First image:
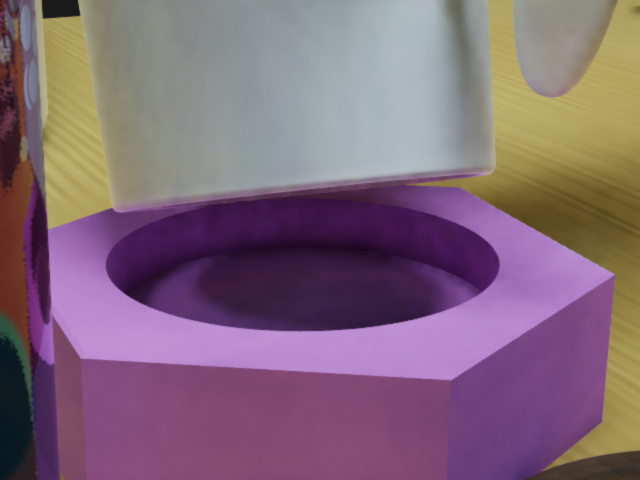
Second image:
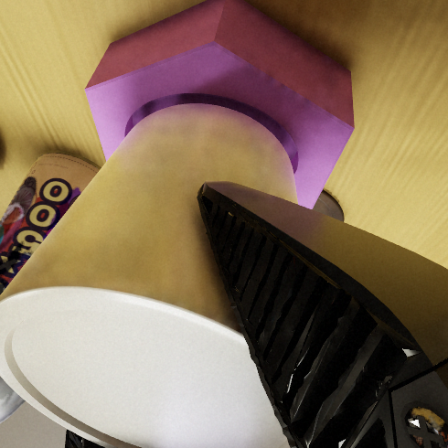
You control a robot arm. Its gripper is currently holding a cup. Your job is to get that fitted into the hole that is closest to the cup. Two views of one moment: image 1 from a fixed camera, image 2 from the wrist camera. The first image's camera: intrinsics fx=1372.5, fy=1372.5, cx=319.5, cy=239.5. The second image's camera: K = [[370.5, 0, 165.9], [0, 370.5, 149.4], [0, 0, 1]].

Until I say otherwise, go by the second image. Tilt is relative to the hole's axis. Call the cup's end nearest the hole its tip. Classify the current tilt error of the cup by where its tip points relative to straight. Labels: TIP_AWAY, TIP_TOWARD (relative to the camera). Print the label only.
TIP_AWAY
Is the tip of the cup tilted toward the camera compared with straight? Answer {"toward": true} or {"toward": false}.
{"toward": false}
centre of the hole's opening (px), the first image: (303, 256)
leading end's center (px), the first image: (305, 195)
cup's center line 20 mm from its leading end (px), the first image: (295, 96)
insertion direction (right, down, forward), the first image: [-0.01, 0.94, 0.33]
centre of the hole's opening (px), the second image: (207, 155)
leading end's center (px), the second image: (202, 178)
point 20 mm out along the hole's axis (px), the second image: (198, 191)
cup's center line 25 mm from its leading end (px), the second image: (192, 216)
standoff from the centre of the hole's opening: 13.1 mm
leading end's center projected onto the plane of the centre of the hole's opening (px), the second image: (207, 155)
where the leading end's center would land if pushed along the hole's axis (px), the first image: (304, 256)
